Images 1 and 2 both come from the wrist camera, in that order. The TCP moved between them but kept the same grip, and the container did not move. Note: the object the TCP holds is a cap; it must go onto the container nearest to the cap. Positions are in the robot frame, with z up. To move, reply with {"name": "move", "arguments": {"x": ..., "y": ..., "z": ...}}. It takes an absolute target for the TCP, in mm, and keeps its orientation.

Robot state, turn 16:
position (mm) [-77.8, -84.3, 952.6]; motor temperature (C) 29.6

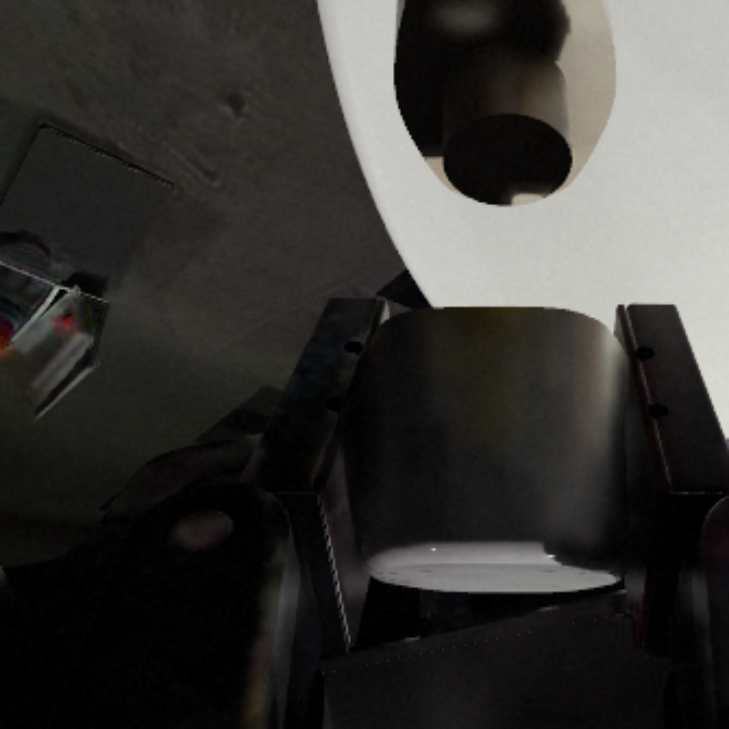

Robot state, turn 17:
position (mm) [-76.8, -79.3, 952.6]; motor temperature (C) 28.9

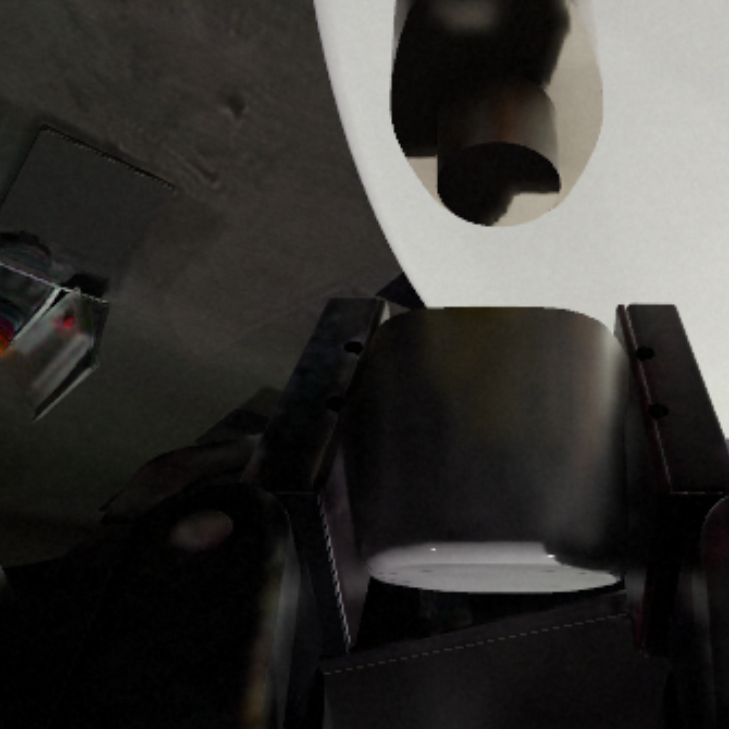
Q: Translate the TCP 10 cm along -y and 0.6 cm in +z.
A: {"name": "move", "arguments": {"x": -76.8, "y": -179.3, "z": 958.6}}

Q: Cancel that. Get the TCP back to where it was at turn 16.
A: {"name": "move", "arguments": {"x": -77.8, "y": -84.3, "z": 952.6}}

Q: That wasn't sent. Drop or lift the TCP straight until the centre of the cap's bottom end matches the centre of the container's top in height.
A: {"name": "move", "arguments": {"x": -76.8, "y": -79.3, "z": 918.4}}
